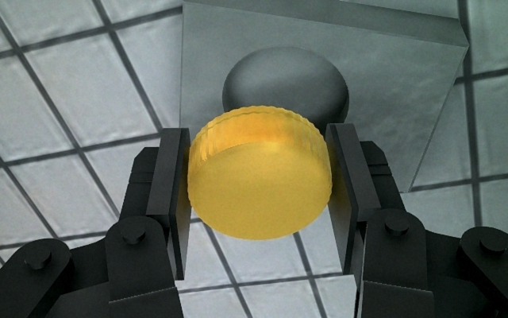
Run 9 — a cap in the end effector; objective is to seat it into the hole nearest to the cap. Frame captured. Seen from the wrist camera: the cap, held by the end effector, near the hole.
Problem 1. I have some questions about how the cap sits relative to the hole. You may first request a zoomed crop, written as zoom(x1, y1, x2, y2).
zoom(40, 0, 340, 300)
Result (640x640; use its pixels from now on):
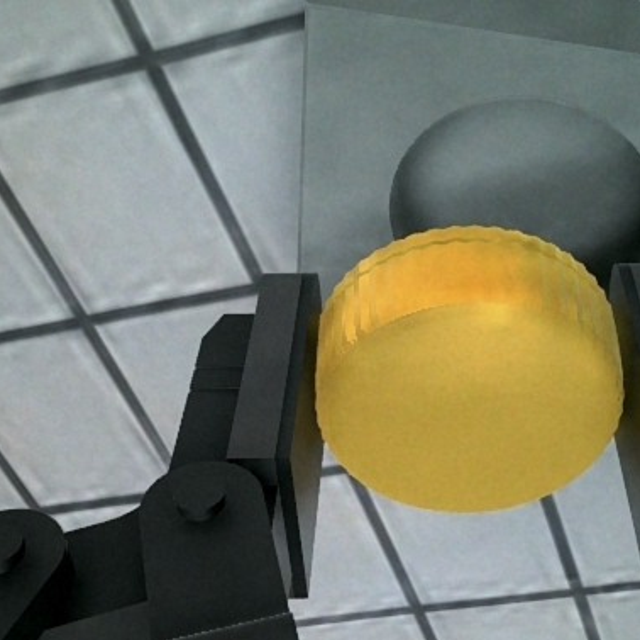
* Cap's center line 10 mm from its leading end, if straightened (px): (458, 395)
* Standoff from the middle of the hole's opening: 31.2 mm

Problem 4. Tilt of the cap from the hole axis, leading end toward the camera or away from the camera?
Toward

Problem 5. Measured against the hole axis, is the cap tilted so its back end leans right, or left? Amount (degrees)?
Right, 9 degrees

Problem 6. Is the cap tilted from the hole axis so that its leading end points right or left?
Left
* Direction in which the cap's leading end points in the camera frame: [-0.04, -0.66, 0.75]

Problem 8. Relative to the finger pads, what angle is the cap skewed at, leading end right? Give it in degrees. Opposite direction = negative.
0

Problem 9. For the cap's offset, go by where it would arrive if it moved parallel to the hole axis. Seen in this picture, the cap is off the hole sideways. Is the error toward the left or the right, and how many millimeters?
Toward the left, 5.6 mm

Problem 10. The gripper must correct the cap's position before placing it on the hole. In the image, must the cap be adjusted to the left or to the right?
To the right
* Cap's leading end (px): (466, 345)
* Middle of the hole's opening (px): (523, 219)
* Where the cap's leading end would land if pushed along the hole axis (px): (486, 217)
